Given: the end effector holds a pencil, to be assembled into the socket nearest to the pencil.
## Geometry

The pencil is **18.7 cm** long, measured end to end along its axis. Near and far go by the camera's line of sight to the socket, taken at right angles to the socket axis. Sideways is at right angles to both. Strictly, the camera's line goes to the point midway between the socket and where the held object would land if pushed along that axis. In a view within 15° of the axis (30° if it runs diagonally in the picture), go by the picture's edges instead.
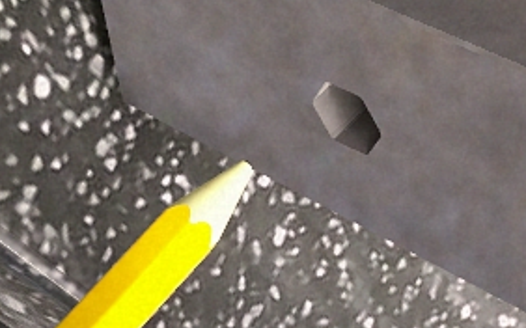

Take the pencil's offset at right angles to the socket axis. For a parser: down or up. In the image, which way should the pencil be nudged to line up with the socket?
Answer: down
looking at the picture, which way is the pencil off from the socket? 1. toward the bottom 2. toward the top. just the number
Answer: 2
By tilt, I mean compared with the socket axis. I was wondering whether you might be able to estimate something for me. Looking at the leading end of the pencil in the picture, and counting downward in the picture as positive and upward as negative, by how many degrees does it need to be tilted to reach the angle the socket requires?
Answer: +5°
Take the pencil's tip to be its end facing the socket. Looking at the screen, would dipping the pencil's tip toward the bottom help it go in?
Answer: Yes
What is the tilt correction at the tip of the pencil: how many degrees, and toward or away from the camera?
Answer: 8° away from the camera
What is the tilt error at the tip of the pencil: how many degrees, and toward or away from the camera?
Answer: 8° toward the camera
